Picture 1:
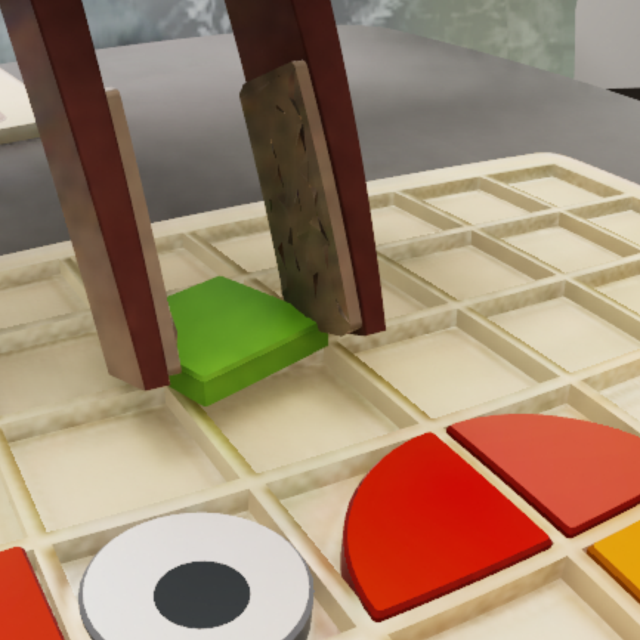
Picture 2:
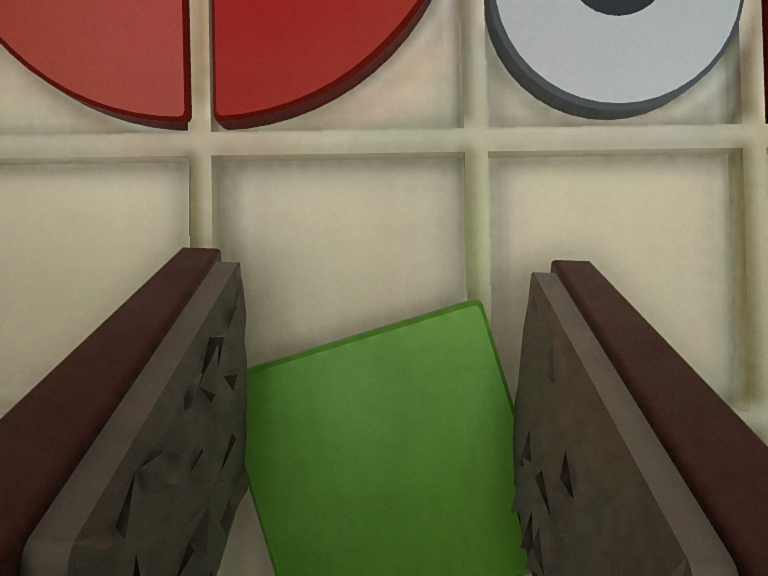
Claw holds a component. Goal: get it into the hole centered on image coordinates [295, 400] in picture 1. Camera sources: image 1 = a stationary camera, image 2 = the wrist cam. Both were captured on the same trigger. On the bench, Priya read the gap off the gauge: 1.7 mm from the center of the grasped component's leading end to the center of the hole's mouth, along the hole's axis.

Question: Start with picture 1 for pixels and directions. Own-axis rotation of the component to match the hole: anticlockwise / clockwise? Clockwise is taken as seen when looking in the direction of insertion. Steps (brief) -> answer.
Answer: Across its leading end, its midline runs from [150, 375] to [273, 319]
Matched to the hole, that would run from [139, 366] to [286, 327]
So it's rolled about 16° anticlockwise
Answer: clockwise
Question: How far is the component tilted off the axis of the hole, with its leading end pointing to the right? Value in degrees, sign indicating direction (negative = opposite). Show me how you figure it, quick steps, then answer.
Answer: Leading end at [214, 346]
10 mm back along its center line: [210, 288]
If it were straight, that would be at [212, 288]
The difference has a component of 1.6 px to the left
At about 6.44 px/mm, that's 1.6 / 6.44 = 0.2 mm
Its rear end leans asin(0.2 / 10) = 1° that way, so its leading end points to the right
Answer: +1
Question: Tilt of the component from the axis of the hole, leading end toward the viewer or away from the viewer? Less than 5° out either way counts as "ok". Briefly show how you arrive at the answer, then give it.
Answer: If it were straight, the component would be seen about 62° from end-on
It's seen about 62° from end-on
Its rear end leans 62 - 62 = 0°
Answer: ok
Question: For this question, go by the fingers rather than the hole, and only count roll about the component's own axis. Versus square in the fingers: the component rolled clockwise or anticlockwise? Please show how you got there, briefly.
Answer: Across its leading end, its midline runs from [150, 375] to [273, 319]
Square in the fingers, that would run from [137, 364] to [287, 328]
So it's rolled about 19° anticlockwise
Answer: anticlockwise
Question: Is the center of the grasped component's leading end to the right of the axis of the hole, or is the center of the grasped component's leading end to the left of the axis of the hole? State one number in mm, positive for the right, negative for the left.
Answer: -12.2
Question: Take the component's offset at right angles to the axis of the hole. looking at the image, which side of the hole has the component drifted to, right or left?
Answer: left
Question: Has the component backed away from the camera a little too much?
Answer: Yes
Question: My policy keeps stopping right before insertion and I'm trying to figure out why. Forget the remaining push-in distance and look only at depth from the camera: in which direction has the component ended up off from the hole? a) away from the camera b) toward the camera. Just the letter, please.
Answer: a
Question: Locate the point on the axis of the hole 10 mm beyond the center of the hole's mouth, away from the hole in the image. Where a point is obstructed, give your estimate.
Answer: [296, 339]
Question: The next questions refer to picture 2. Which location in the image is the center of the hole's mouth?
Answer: [339, 283]
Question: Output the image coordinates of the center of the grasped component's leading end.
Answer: [388, 461]
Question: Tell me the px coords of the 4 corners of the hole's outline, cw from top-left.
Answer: [210, 154], [466, 150], [470, 414], [212, 417]
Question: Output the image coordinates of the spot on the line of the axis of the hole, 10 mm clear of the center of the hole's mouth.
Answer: [331, 280]
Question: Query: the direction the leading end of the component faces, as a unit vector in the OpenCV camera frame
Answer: [0.00, 0.01, 1.00]
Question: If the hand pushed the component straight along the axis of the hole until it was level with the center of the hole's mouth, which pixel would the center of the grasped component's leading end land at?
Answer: [388, 458]
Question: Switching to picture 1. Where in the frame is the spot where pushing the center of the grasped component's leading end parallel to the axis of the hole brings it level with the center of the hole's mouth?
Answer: [215, 355]
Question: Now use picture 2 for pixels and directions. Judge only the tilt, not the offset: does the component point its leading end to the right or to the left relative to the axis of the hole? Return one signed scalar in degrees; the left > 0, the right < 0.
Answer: +1
